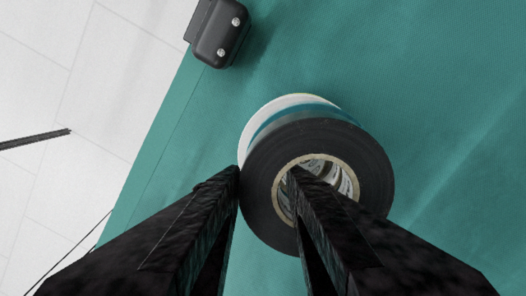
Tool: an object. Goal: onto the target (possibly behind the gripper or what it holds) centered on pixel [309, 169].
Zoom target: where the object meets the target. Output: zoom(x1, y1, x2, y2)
zoom(170, 36, 430, 296)
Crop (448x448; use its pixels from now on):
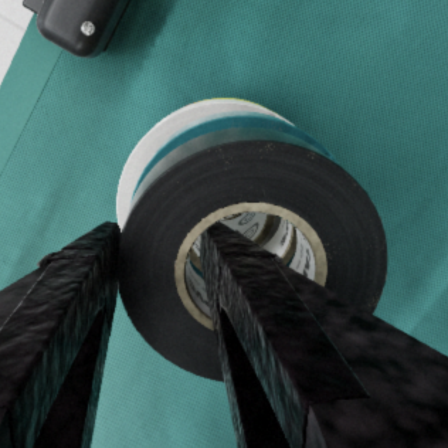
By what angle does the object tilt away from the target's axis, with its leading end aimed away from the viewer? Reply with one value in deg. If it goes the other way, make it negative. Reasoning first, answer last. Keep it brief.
Leading end at (240, 243)
10 mm back along its center line: (245, 258)
If it were straight, that would be at (243, 256)
The difference has a component of 2.3 px away from the viewer
At about 3.53 px/mm, that's 2.3 / 3.53 = 0.7 mm
Its rear end leans asin(0.7 / 10) = 4° that way, so its leading end points toward the viewer
Final answer: -4
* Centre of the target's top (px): (239, 229)
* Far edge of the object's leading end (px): (261, 340)
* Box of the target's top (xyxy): [129, 115, 356, 331]
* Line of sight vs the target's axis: 19°
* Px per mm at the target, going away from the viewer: 3.1
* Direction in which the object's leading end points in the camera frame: [0.05, -0.30, 0.95]
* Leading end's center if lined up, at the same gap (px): (242, 242)
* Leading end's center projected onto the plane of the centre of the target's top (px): (237, 229)
